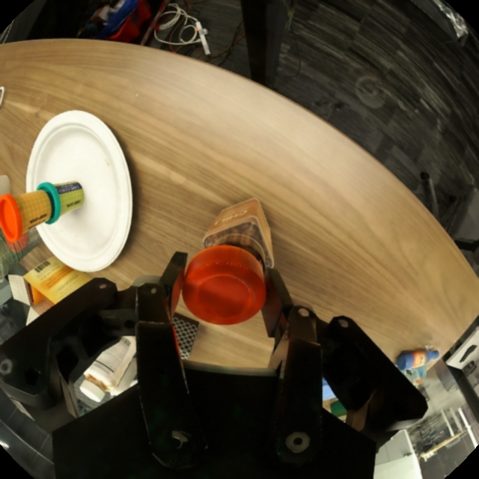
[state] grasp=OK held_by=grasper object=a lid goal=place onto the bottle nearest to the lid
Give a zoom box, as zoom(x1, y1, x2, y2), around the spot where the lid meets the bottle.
zoom(160, 230, 290, 360)
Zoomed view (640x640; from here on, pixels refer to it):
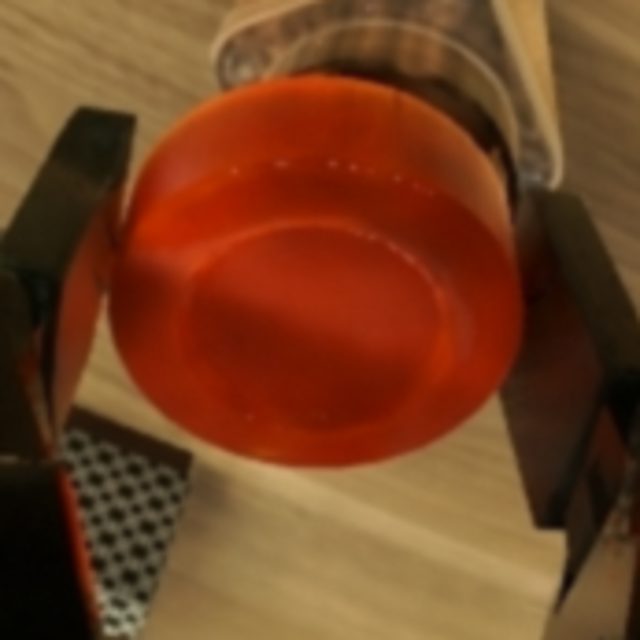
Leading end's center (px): (318, 243)
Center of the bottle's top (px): (370, 194)
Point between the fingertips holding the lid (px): (317, 210)
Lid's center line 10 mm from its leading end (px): (315, 298)
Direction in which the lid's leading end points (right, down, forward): [-0.03, -0.44, 0.90]
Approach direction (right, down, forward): [0.09, -0.36, 0.93]
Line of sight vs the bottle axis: 29 degrees
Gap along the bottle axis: 12.6 mm
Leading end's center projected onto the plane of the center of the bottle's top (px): (332, 192)

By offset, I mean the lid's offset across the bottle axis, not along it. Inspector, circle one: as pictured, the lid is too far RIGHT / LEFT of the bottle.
Left

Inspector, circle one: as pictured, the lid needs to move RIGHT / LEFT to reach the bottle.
Right

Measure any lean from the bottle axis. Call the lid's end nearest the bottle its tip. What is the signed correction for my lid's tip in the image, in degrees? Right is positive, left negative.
8°

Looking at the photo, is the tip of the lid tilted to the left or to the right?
To the left.
